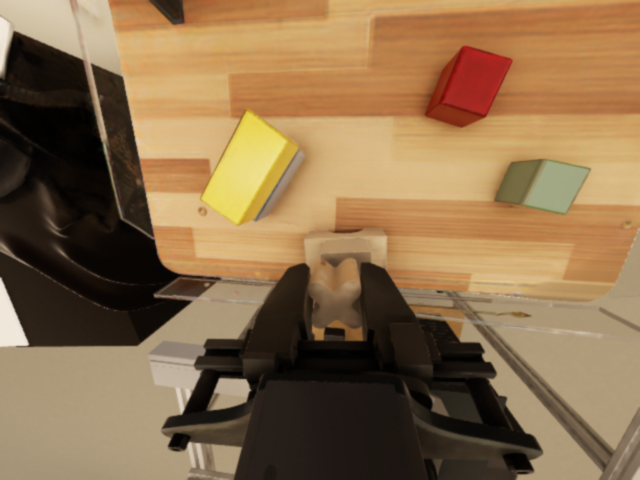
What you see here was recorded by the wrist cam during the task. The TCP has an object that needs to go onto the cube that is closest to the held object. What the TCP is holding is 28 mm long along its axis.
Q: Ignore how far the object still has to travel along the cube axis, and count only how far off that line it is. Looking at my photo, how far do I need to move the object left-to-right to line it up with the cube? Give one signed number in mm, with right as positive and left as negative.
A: +5.9 mm

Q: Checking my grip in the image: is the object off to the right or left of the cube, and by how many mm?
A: Left, 5.9 mm

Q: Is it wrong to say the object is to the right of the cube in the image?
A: Yes

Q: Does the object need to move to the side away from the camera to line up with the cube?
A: Yes

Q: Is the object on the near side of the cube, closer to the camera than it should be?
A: Yes

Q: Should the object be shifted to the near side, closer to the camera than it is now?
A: No
